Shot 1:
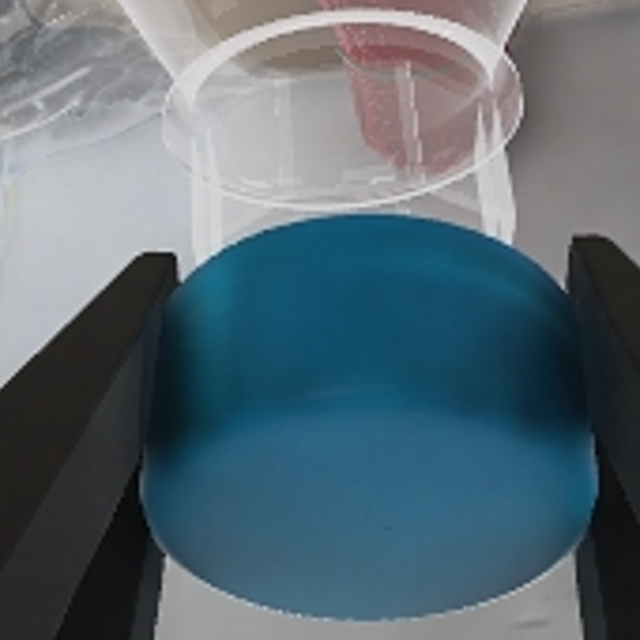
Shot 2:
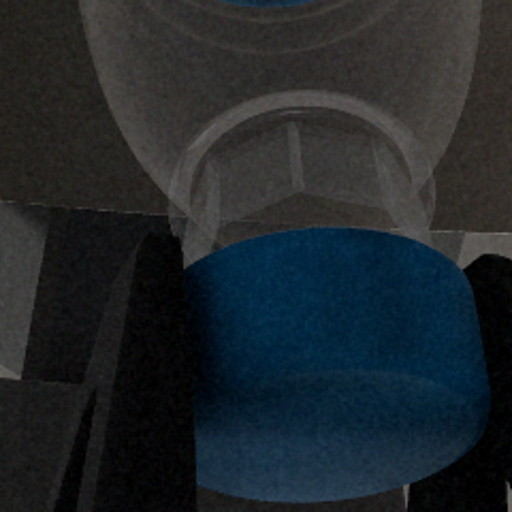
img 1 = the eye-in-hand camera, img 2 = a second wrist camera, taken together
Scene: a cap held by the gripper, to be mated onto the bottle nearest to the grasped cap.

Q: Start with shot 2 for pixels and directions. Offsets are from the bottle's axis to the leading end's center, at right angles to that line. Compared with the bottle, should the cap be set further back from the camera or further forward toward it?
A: Further back

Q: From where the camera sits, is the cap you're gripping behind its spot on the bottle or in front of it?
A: In front

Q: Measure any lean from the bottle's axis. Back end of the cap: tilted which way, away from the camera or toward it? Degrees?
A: Away from the camera, 13°

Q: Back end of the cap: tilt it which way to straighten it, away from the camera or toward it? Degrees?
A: Toward the camera, 13°
